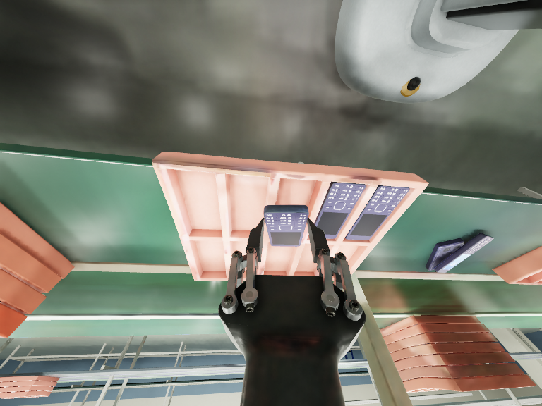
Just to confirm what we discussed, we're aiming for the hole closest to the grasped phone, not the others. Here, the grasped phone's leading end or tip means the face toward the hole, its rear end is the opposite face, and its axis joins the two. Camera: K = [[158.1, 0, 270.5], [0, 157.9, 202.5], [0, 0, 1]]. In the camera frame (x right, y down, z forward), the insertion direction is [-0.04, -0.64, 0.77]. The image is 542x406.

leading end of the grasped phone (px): (285, 225)
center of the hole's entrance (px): (291, 214)
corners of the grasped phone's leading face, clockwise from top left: (265, 203), (306, 203), (298, 239), (272, 239)
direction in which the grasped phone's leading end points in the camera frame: [0.03, -0.85, 0.53]
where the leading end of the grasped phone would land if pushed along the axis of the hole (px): (283, 214)
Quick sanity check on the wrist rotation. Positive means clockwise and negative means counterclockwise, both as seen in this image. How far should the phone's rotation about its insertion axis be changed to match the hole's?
11°
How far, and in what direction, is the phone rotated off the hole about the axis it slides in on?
11 degrees counterclockwise
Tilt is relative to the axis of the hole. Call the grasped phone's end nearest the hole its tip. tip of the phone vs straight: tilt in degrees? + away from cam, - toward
-17°
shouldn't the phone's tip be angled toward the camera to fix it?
no
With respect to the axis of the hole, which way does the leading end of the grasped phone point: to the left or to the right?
right
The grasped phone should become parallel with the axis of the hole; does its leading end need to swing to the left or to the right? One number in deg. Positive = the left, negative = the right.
8
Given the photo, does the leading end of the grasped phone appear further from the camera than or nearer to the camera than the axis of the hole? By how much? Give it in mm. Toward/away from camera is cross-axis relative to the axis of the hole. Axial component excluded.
Unclear from this view: somewhere between 12.0 mm nearer and 1.0 mm nearer. A closer look or another angle would help.
